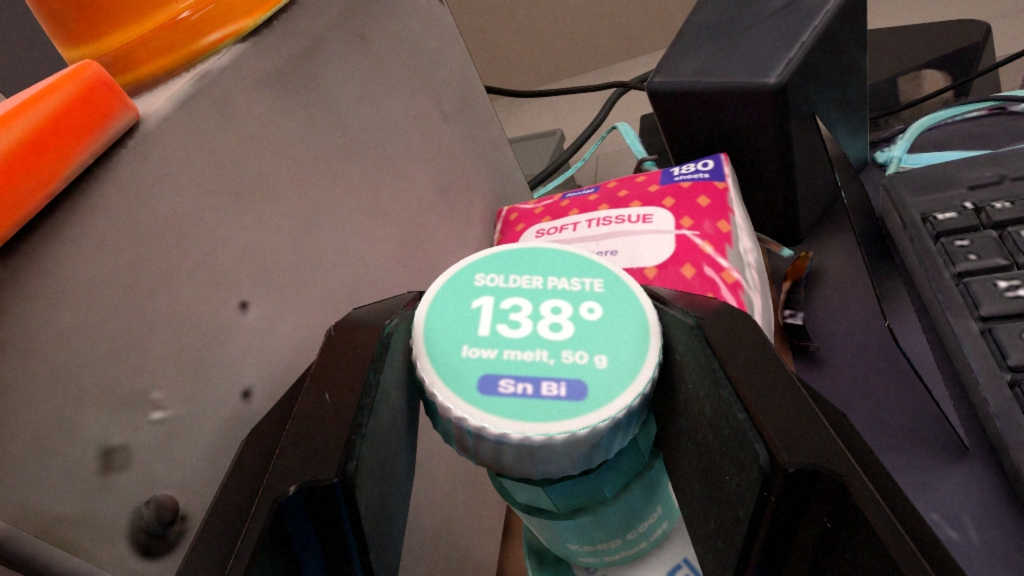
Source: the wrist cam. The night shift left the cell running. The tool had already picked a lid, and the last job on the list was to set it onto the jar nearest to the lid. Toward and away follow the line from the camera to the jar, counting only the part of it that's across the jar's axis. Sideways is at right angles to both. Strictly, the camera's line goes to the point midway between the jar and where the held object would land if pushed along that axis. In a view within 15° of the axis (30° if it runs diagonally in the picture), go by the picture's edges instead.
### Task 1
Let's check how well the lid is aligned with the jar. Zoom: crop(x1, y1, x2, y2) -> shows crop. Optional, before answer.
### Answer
crop(360, 216, 720, 576)
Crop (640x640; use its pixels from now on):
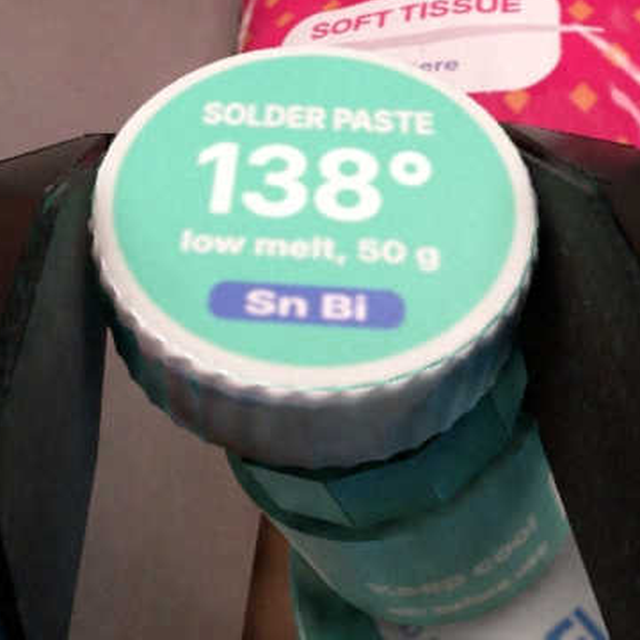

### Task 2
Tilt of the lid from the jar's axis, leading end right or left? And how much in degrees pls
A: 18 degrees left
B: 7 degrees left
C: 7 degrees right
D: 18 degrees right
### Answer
A

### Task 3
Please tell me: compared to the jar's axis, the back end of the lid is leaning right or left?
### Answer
Right

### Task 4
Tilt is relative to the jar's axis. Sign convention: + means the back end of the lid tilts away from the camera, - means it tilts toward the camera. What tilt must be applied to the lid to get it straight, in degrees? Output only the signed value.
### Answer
+13

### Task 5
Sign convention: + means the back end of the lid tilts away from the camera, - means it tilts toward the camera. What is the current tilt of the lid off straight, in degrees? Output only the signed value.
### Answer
-13

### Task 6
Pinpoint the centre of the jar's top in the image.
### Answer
[345, 326]

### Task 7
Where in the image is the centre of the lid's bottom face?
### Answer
[310, 275]

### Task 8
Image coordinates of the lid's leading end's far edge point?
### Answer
[244, 135]

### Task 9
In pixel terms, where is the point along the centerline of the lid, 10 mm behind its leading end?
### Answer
[312, 207]

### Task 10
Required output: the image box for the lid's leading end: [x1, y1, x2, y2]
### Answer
[105, 127, 517, 470]

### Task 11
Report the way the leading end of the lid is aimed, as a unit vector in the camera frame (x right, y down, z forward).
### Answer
[0.01, 0.69, 0.73]

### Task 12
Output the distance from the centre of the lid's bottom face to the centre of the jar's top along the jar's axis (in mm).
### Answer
8

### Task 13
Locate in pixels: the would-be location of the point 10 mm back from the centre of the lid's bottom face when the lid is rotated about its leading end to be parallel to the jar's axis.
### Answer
[269, 205]

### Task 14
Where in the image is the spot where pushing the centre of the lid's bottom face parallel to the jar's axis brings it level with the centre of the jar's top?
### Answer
[341, 328]

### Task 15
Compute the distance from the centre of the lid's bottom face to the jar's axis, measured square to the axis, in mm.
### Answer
0
